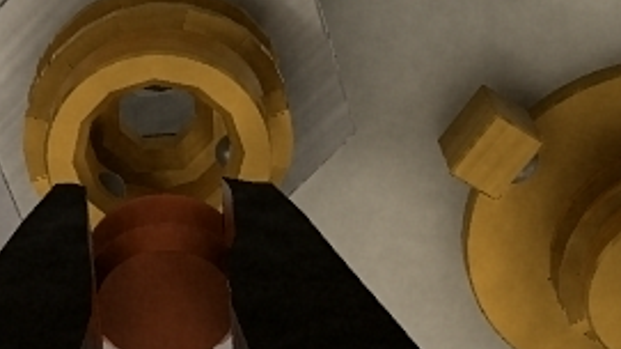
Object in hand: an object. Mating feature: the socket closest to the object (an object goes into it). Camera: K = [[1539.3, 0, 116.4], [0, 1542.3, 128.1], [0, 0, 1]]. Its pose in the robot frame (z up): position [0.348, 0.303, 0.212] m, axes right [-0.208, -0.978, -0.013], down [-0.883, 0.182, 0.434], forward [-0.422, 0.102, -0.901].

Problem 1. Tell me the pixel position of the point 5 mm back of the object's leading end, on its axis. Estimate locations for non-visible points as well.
(165, 291)
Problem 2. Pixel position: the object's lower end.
(163, 252)
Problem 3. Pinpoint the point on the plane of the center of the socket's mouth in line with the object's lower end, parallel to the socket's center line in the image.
(160, 137)
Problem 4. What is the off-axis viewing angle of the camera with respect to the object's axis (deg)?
34.5
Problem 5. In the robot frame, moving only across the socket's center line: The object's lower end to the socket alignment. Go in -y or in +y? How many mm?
0.6 mm +y
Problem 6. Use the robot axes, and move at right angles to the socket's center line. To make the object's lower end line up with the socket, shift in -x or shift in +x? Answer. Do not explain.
-x
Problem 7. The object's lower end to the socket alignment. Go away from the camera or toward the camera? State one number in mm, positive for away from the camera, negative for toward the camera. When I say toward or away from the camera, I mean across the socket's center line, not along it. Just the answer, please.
2.0
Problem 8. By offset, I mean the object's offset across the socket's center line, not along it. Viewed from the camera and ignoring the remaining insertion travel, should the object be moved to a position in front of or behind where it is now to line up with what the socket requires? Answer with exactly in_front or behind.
behind
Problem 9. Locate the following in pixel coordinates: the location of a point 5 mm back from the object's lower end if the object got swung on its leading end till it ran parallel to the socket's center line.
(164, 287)
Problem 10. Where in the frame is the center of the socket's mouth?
(158, 158)
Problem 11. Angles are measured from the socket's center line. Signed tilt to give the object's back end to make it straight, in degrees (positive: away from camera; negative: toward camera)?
-4.2°
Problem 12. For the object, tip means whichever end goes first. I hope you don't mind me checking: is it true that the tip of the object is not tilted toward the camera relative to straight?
No
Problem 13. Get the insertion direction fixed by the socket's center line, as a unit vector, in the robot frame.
[0.00, 0.00, -1.00]
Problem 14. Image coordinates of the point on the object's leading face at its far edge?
(165, 316)
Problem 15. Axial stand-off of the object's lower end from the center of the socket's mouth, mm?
19.5 mm
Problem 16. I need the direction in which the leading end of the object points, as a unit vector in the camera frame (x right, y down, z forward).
[0.01, -0.50, 0.87]
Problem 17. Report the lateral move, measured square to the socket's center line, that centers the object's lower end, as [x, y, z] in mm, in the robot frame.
[-1.9, 0.6, 0.0]
